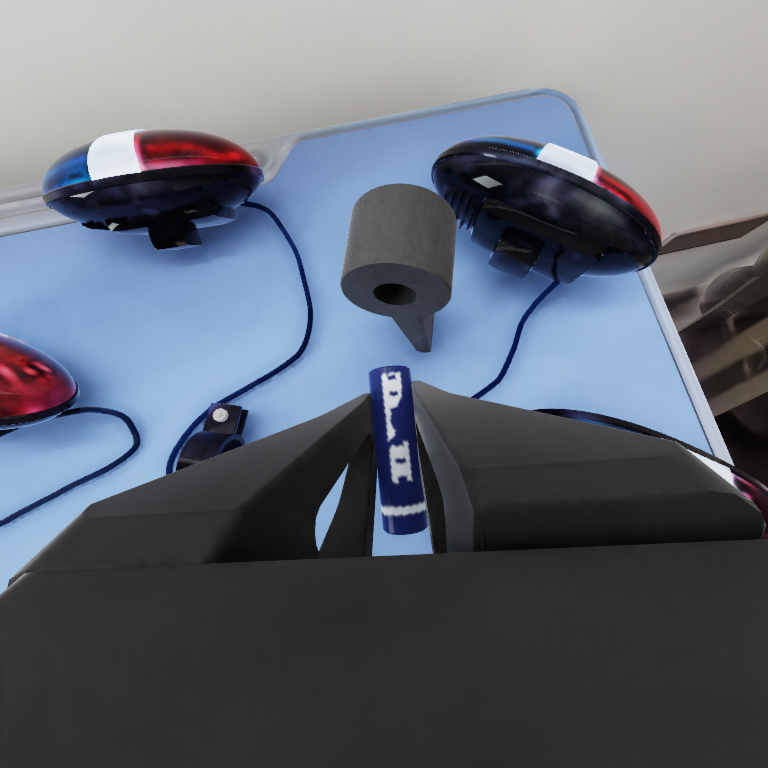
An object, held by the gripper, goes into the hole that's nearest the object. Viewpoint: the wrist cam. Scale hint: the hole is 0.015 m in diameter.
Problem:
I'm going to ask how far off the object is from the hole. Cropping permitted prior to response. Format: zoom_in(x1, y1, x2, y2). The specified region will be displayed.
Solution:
zoom_in(220, 230, 510, 520)
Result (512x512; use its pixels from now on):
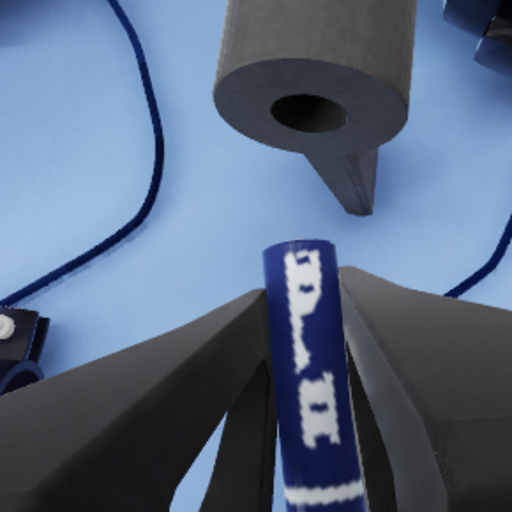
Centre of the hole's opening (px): [309, 114]
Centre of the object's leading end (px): [297, 242]
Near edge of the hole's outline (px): [311, 94]
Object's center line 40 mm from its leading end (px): [321, 464]
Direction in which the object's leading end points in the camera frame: [-0.10, -0.98, 0.16]
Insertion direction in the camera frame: [0.12, -0.97, 0.20]
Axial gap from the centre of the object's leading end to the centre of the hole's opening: 25.5 mm
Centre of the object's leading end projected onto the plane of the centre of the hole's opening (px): [312, 117]
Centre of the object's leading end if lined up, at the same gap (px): [293, 240]
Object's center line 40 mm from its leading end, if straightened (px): [270, 465]

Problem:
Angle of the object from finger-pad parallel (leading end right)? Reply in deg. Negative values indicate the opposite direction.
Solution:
-1

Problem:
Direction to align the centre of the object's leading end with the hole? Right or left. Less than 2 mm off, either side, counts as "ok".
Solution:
ok

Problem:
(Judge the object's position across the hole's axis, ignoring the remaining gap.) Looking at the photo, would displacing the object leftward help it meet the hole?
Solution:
Yes

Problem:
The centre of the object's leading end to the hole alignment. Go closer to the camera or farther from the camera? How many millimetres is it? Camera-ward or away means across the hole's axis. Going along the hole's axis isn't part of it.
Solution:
Closer, 0.8 mm

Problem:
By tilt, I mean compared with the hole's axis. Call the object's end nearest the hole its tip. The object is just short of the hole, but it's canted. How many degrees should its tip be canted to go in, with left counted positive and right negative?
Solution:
-13°

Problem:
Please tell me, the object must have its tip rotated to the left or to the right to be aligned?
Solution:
To the right.
